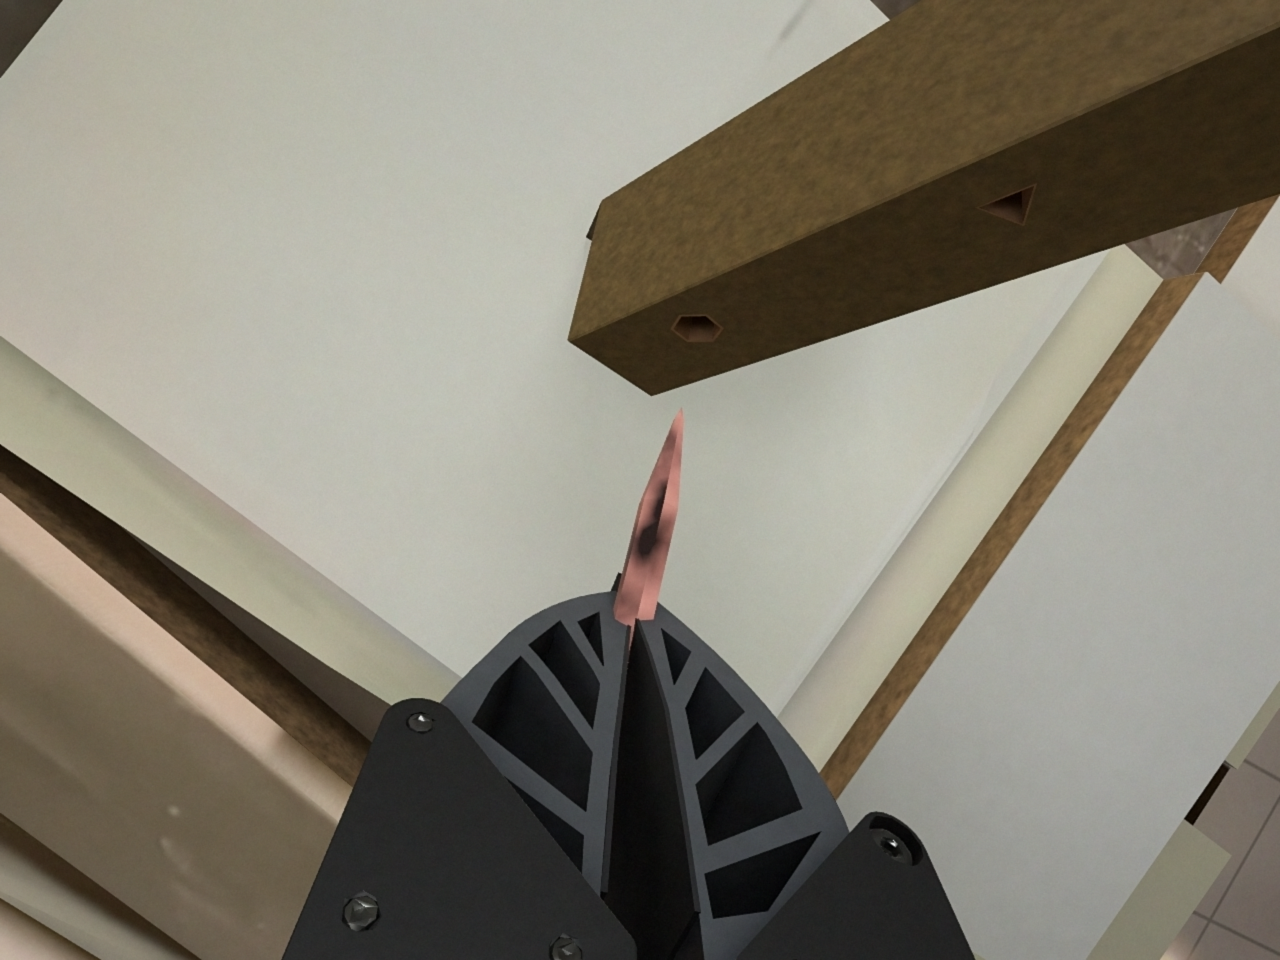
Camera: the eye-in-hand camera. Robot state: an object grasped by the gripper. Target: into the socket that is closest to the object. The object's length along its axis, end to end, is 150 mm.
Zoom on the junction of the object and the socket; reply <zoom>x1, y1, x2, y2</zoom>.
<zoom>520, 250, 810, 540</zoom>
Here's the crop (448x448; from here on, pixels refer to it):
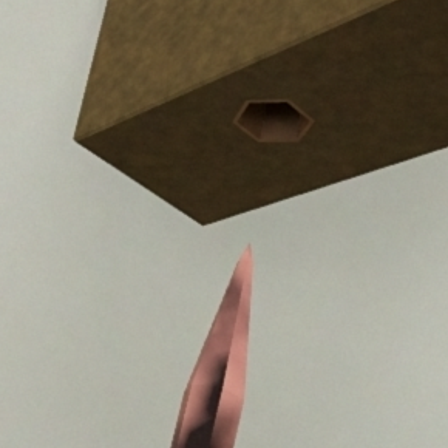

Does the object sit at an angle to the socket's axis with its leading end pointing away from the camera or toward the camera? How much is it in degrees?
toward, 1.0°

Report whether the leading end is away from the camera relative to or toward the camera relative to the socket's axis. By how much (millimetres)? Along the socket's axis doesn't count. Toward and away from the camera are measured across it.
toward, 2 mm

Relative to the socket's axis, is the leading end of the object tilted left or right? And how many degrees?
right, 3.2°

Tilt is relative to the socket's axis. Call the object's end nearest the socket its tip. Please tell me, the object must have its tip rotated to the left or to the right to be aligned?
To the left.
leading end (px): [250, 242]
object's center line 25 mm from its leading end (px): [203, 437]
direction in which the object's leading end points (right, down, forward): [0.23, -0.91, 0.35]
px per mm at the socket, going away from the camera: 4.5

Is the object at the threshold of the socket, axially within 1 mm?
no
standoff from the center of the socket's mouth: 19 mm
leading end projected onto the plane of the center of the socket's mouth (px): [272, 111]
